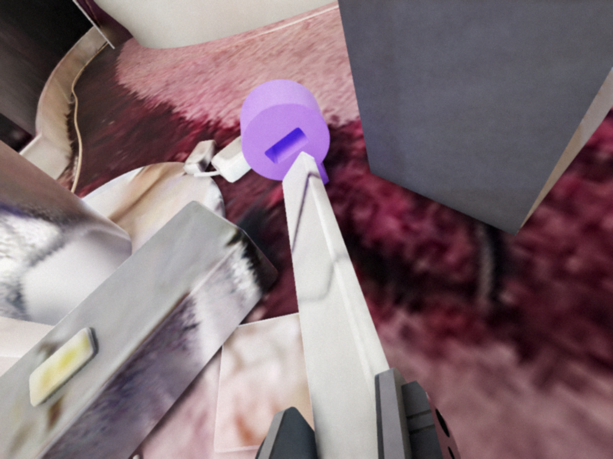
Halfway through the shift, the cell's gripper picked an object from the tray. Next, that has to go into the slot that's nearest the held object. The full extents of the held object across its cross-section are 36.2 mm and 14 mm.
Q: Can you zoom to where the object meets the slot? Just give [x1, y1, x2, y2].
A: [170, 120, 380, 330]
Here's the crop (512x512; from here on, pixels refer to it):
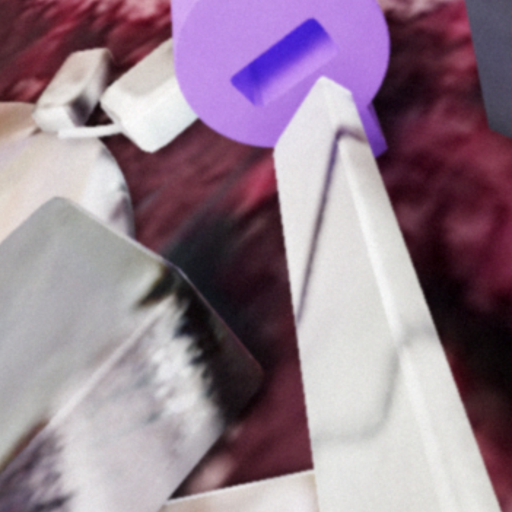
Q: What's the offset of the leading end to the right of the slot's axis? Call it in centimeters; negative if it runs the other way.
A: 0.50
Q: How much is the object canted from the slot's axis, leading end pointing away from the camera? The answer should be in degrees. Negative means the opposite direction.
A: 12
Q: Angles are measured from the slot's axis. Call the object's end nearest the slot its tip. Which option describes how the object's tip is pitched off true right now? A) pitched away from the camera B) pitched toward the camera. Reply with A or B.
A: A
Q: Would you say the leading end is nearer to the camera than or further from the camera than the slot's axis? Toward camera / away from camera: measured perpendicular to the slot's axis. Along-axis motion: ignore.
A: further
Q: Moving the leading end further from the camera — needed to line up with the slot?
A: no
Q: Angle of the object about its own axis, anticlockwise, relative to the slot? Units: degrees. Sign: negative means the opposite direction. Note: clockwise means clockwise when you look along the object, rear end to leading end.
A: 20
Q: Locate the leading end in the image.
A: (310, 119)
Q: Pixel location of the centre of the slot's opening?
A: (284, 65)
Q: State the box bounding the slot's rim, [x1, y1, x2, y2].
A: [227, 15, 342, 110]
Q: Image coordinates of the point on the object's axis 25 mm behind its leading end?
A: (318, 153)
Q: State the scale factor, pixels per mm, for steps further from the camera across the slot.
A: 2.2
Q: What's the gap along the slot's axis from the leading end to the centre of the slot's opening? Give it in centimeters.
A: 2.54 cm
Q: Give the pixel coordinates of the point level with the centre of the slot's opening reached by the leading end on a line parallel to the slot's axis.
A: (300, 78)
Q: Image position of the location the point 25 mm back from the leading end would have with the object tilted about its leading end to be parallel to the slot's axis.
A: (321, 164)
